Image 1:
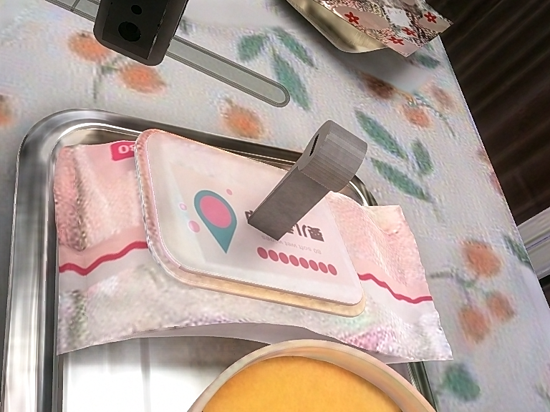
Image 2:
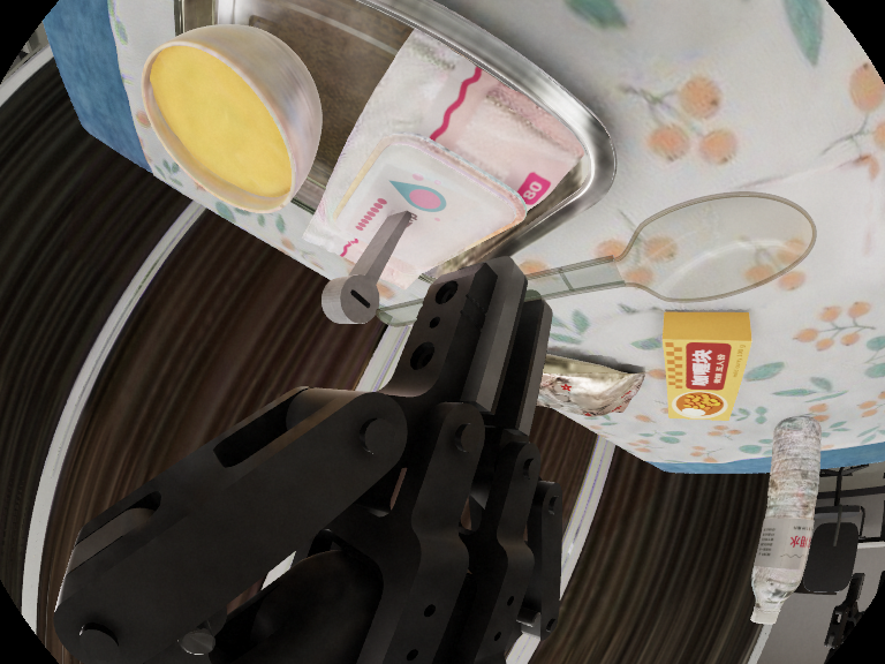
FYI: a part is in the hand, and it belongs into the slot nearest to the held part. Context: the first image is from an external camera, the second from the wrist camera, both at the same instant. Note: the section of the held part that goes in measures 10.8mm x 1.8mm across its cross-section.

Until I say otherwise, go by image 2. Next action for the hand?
Tilt the part's rear end 8° down in the image and 2° farther from the camera, pivoting on its leading end. Move the part 8.2 mm up in the image and 2.3 mm farther from the camera. Then push it straight in.
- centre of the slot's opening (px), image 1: (314,144)
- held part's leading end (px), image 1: (289,100)
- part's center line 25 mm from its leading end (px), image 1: (220,69)
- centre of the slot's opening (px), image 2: (360,299)
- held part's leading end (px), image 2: (381,319)
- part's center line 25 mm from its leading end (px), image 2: (427,308)
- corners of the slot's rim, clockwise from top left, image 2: (352,288), (371,304), (368,309), (349,293)
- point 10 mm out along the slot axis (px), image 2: (375,298)
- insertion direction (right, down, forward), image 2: [-0.76, -0.03, 0.65]
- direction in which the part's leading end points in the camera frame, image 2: [-0.72, 0.11, 0.69]
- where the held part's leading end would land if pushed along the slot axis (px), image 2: (356,319)
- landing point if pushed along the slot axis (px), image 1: (328,125)
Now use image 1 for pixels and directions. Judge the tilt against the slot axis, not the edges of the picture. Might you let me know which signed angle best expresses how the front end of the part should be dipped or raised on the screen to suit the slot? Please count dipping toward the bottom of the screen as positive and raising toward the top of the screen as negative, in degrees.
+8°
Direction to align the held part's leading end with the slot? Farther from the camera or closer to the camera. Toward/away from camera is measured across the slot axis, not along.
farther
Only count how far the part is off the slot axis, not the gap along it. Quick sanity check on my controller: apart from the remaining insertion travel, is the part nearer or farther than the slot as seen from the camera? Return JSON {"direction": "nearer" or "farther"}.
{"direction": "nearer"}
